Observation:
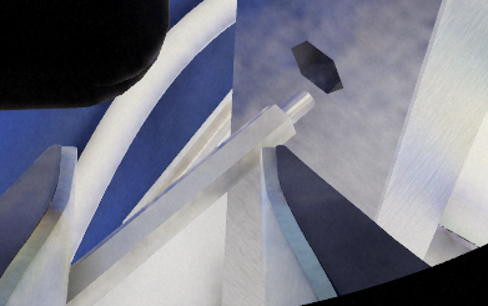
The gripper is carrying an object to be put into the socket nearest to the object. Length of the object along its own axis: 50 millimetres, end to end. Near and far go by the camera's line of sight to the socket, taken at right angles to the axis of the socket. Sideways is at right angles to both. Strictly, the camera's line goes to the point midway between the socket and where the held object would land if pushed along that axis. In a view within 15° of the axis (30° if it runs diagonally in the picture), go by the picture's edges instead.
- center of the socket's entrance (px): (317, 67)
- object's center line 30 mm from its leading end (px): (133, 242)
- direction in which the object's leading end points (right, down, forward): [0.67, -0.54, 0.51]
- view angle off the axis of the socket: 63°
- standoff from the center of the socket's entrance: 5.2 mm
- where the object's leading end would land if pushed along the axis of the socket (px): (332, 72)
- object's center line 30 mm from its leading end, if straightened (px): (146, 256)
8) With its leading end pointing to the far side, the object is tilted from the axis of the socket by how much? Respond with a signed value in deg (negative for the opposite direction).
-1
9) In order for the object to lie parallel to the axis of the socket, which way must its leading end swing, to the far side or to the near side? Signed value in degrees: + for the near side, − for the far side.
-1
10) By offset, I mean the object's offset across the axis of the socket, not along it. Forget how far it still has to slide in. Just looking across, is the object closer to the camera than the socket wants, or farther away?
closer
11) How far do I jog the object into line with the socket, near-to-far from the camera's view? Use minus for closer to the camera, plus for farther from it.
+2.3 mm
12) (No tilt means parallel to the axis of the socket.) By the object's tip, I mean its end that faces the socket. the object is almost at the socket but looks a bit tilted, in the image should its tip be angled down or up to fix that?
its tip should be angled up.
